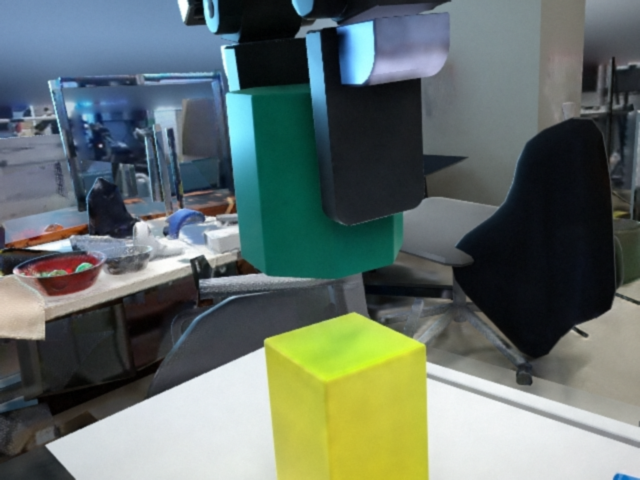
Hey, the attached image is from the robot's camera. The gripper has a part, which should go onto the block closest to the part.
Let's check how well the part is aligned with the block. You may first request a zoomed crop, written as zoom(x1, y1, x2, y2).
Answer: zoom(180, 150, 460, 430)
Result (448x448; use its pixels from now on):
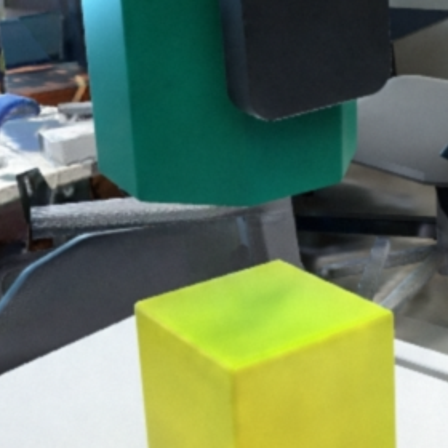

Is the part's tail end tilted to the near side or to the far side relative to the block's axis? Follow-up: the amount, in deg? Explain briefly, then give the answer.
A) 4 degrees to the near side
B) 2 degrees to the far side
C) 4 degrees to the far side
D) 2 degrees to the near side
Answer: Leading end at [230, 161]
10 mm back along its center line: [227, 99]
If it were straight, that would be at [226, 98]
The difference has a component of 0.9 px to the near side
At about 1.23 px/mm, that's 0.9 / 1.23 = 0.7 mm
Its tail end leans asin(0.7 / 10) = 4° that way, so its leading end points to the far side
So: A

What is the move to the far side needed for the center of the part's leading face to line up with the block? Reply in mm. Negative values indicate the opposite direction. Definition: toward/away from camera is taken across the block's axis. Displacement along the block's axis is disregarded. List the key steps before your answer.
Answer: Leading end at [230, 161], block at [259, 305]
Gap along the axis ≈ 21.7 mm
Pushed straight on, it lands at [239, 292]
Its miss has a component of 14.1 px to the far side
Scale that way ≈ 2.54 px/mm
Offset = 14.1 / 2.54 = 5.6 mm
So: -5.6
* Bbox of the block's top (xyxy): [130, 256, 397, 370]
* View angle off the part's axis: 71 degrees
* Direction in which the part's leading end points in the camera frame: [0.05, 0.95, 0.30]
